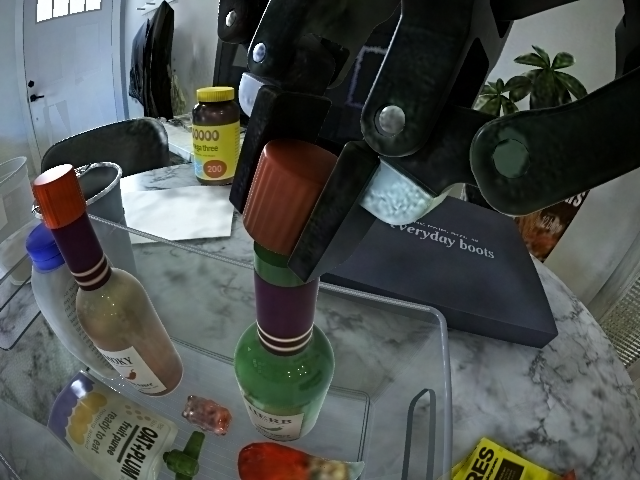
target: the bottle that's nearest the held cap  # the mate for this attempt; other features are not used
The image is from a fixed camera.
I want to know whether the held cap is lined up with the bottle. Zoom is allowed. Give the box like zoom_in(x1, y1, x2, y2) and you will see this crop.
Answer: zoom_in(180, 140, 360, 320)
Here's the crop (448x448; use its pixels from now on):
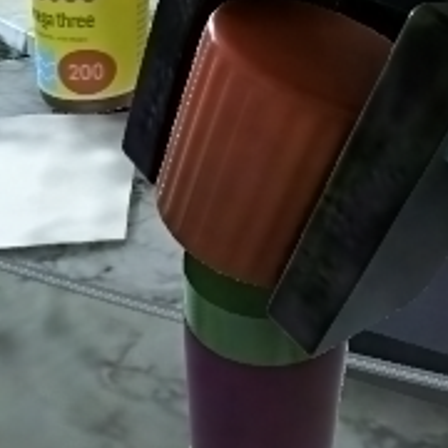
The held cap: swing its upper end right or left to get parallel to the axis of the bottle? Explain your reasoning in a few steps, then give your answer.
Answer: Leading end at [257, 213]
20 mm back along its center line: [321, 63]
If it were straight, that would be at [266, 48]
The difference has a component of 56.2 px right
At about 10.18 px/mm, that's 56.2 / 10.18 = 5.5 mm
Its upper end leans asin(5.5 / 20) = 16° that way, so its leading end points left
Answer: Left
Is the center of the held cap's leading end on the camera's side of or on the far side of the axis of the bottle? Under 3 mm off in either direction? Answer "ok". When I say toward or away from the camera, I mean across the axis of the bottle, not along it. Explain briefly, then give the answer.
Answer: Leading end at [257, 213], bottle at [269, 258]
Gap along the axis ≈ 6.4 mm
Pushed straight on, it lands at [255, 256]
Its miss has a component of 1.3 px away from the camera
Scale that way ≈ 5.32 px/mm
Offset = 1.3 / 5.32 = 0.2 mm
Answer: ok
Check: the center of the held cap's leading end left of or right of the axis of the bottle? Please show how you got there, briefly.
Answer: Leading end at [257, 213], bottle at [269, 258]
Gap along the axis ≈ 6.4 mm
Pushed straight on, it lands at [255, 256]
Its miss has a component of 13.3 px left
Scale that way ≈ 8.39 px/mm
Offset = 13.3 / 8.39 = 1.6 mm
Answer: Left
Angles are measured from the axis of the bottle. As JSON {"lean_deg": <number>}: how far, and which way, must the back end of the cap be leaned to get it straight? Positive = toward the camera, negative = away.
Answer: {"lean_deg": -3}
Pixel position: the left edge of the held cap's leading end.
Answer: [155, 185]
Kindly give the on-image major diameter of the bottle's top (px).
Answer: 172
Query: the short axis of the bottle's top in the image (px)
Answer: 110
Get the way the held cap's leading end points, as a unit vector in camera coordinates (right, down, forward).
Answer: [-0.38, 0.71, 0.59]
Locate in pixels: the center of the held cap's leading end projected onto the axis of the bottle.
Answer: [271, 215]
